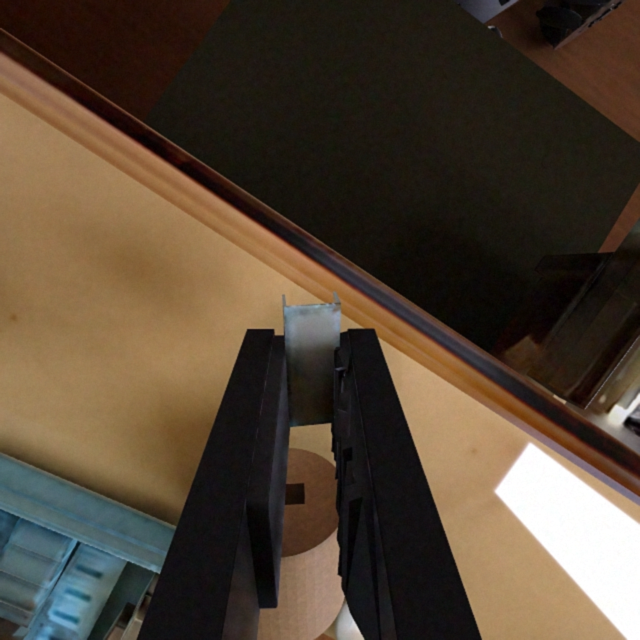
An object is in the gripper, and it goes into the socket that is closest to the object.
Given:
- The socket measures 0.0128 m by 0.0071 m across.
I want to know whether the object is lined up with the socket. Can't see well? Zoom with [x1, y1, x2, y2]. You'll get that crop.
[160, 250, 480, 570]
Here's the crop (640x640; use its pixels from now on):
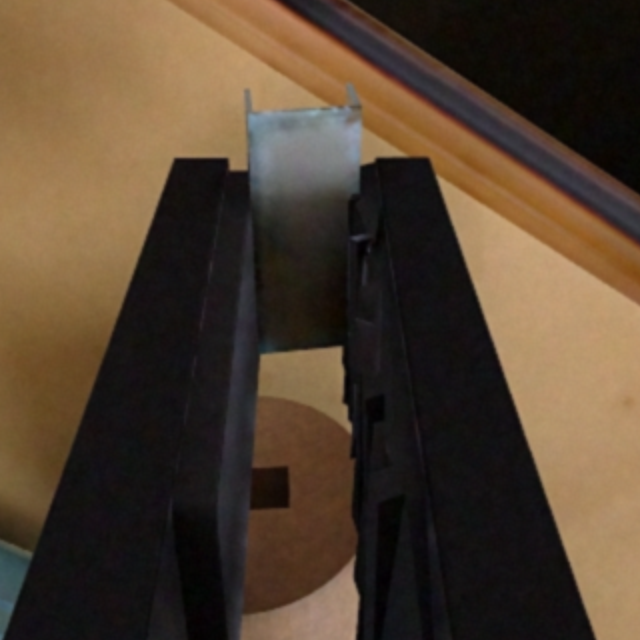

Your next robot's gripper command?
Swing the object's back end 4.2° away from the camera, pivoting on its leading end. Twist it 4.1° clockwise, as seen from its back end. Shift the object 8.9 mm left and 1.6 mm toward the camera. Then slide it straight in.

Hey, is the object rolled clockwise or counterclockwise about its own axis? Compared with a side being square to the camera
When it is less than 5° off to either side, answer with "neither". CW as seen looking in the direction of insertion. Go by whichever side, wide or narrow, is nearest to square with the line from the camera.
Counterclockwise

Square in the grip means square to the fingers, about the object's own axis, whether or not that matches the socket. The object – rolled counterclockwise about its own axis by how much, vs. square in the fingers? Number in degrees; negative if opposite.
7.0

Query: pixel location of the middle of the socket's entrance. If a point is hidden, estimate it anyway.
x=242, y=488

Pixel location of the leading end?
x=303, y=332

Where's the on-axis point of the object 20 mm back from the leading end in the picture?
x=302, y=200

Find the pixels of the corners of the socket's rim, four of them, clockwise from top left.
x=198, y=471, x=288, y=466, x=290, y=507, x=194, y=513

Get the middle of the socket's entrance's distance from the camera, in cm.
11.9 cm

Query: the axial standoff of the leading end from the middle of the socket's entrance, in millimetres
24.6 mm

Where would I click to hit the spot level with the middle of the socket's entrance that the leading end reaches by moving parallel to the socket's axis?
x=306, y=474

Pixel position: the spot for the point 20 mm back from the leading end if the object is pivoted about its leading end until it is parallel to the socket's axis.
x=301, y=193

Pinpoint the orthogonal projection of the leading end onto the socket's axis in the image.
x=233, y=344
